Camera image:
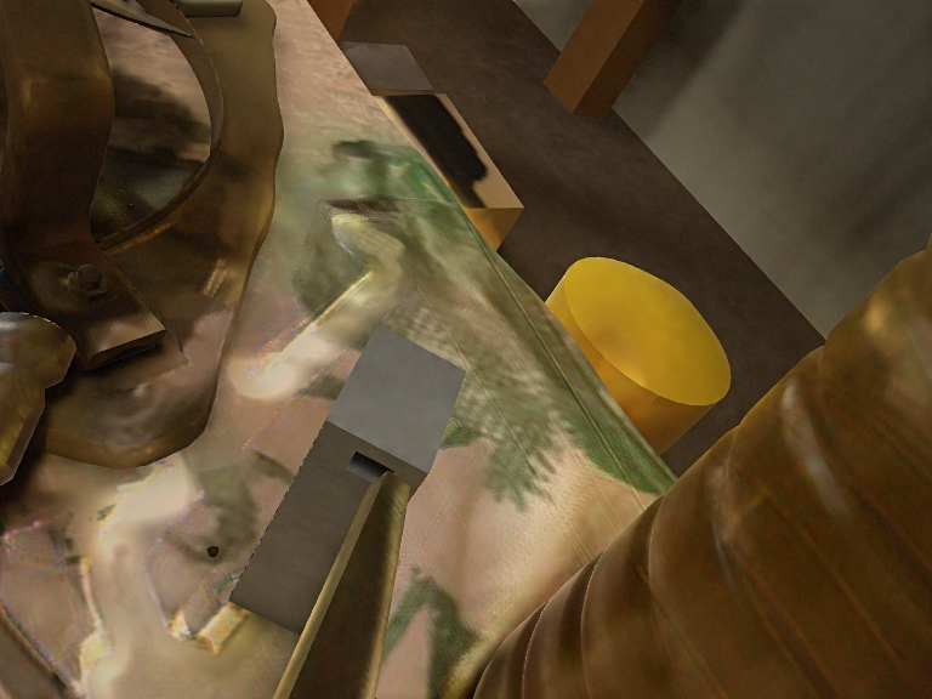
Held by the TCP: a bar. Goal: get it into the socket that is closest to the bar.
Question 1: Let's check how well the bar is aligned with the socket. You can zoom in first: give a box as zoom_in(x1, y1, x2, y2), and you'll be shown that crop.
zoom_in(230, 229, 700, 699)
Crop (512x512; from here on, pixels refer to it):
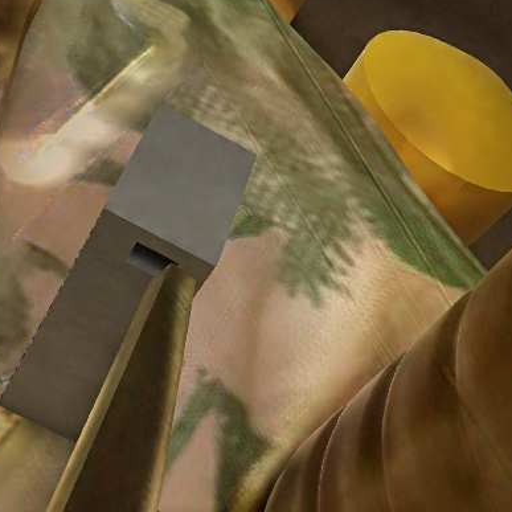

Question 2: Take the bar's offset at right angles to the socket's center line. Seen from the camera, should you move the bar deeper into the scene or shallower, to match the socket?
Deeper

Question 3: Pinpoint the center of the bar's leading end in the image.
(174, 278)

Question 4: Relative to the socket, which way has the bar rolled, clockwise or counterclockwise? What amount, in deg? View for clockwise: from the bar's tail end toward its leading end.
clockwise, 15 deg

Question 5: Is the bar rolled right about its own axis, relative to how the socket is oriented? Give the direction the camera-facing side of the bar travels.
yes

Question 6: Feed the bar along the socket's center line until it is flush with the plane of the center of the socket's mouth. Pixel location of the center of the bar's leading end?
(201, 211)

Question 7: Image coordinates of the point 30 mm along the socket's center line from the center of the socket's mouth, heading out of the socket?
(87, 406)

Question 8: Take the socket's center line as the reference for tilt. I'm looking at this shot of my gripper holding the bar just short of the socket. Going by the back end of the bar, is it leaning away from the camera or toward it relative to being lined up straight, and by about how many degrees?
Toward the camera, 9°

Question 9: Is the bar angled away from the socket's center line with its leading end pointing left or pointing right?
left

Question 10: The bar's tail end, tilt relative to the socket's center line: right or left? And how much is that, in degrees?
right, 4 deg

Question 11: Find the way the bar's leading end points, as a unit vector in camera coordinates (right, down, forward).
[0.11, -0.49, 0.87]

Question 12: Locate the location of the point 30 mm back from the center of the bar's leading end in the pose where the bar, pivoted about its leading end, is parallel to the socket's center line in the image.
(102, 453)

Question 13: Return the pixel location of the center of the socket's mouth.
(151, 262)

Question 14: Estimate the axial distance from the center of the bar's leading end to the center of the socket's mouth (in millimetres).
15.2 mm
